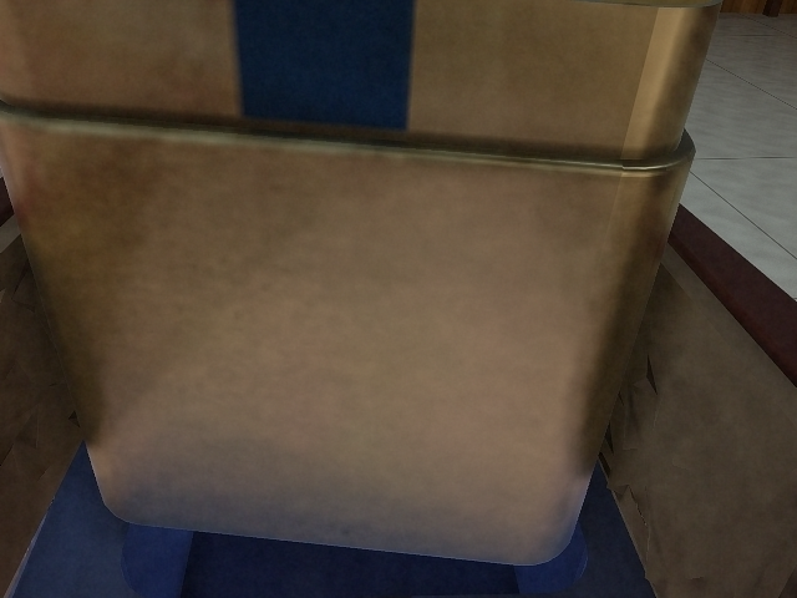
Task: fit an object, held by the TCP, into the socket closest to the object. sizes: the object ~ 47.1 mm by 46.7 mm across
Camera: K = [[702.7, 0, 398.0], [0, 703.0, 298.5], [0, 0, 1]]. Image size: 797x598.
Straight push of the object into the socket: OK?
No. Turn the object 8.5° counterclockwise, as seen from its top. Then push it straight in.

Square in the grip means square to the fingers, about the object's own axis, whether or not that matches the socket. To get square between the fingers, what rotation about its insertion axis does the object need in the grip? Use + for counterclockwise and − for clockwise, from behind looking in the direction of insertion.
7.5°

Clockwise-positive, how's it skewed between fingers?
+7.5°

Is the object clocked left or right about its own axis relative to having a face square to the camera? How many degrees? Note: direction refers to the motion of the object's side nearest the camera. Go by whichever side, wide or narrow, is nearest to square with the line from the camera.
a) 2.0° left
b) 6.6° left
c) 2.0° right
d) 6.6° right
b

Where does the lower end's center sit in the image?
[359, 379]

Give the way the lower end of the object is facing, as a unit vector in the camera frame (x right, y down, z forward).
[-0.05, 0.81, 0.59]

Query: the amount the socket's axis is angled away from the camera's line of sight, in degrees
45.2°

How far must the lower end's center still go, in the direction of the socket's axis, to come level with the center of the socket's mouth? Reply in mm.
7 mm

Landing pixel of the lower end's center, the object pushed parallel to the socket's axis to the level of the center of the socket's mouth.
[358, 421]
